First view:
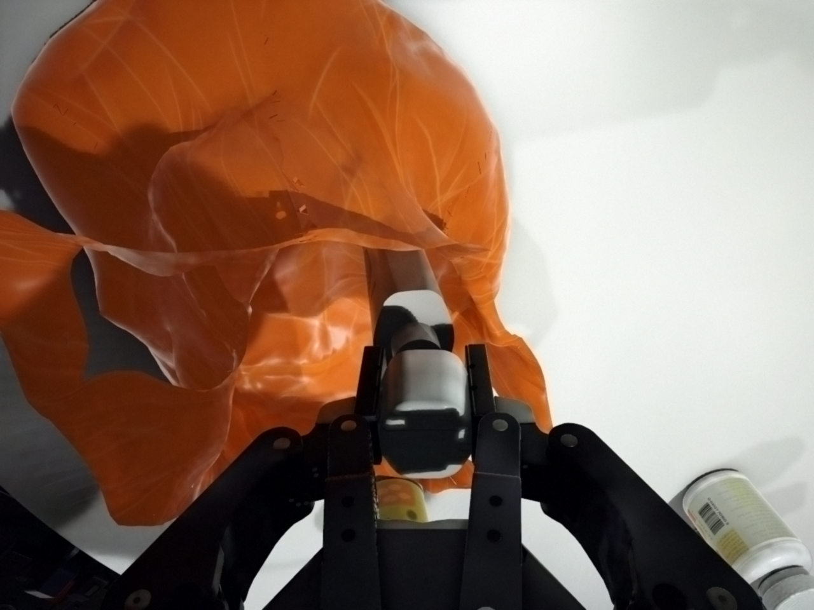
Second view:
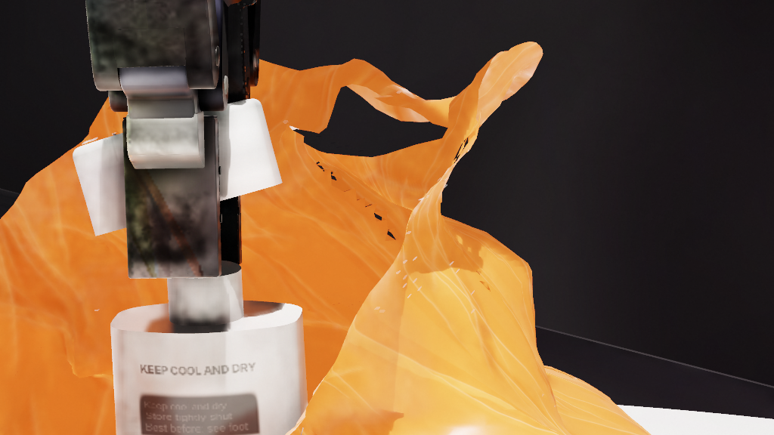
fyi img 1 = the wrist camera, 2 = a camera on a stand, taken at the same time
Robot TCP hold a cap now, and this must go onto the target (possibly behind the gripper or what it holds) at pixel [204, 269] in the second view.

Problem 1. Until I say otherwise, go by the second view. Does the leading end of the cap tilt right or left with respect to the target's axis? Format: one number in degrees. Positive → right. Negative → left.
12

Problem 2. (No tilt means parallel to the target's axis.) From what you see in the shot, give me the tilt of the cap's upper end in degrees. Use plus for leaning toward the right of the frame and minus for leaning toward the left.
-12°

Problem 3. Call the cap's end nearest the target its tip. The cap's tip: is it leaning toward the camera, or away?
toward

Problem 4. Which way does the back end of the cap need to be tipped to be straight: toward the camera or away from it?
The back end needs to be tipped toward the camera.

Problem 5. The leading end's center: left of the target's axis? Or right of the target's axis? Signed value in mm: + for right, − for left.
-2.6

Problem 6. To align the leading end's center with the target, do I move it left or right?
Right

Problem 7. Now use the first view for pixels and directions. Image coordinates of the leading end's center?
[426, 391]

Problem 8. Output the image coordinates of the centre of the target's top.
[418, 359]

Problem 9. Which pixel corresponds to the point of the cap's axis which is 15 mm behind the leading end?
[426, 429]

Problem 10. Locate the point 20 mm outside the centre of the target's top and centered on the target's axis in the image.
[427, 396]

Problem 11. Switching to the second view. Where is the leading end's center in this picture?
[189, 209]

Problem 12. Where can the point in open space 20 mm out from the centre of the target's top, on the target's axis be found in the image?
[199, 186]

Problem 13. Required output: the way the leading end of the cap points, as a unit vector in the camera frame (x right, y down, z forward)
[0.27, 0.96, 0.04]

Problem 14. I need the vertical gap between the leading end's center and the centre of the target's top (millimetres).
14.6 mm

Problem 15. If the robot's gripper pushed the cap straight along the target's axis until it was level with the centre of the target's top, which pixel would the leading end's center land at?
[192, 269]

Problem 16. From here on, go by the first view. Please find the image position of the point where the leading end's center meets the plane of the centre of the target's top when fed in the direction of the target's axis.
[419, 365]

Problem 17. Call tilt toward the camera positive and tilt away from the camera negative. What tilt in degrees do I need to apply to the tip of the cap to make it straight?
-13°
